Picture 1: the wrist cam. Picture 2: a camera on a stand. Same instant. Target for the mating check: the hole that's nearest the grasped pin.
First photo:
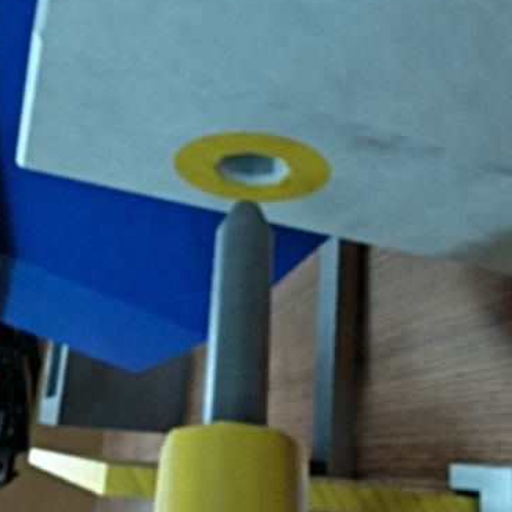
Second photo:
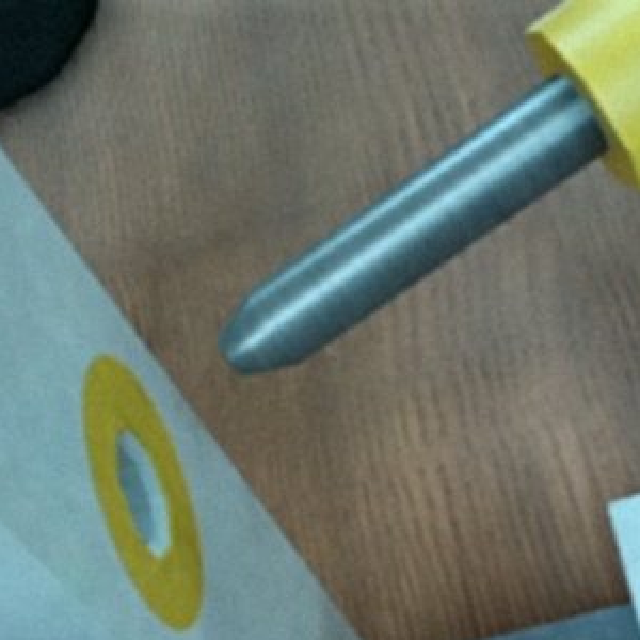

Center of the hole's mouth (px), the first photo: [251, 171]
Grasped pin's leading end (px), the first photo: [246, 207]
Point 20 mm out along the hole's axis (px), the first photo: [243, 288]
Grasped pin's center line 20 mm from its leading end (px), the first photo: [240, 326]
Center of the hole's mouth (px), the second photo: [145, 492]
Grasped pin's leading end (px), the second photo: [227, 359]
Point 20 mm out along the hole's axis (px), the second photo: [357, 425]
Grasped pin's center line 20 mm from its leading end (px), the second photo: [417, 226]
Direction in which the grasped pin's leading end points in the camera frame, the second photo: [-0.80, 0.55, 0.22]
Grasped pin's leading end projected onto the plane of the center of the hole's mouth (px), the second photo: [123, 395]
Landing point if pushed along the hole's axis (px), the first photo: [251, 143]
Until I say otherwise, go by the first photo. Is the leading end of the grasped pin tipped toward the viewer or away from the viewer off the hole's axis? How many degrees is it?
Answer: 17.5° away
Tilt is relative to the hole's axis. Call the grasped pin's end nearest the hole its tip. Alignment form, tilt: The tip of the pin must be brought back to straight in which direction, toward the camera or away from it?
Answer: The tip must be brought back 17.5° toward the camera.
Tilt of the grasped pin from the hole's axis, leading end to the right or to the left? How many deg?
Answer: 0.9° left
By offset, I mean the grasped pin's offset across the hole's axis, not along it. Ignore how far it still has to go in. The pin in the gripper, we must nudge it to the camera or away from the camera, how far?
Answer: Away from the camera, 9 mm.
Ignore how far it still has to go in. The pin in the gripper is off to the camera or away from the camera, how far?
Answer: To the camera, 9 mm.
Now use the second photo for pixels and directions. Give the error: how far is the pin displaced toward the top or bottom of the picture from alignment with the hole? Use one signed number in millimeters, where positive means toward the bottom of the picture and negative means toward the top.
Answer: -9 mm
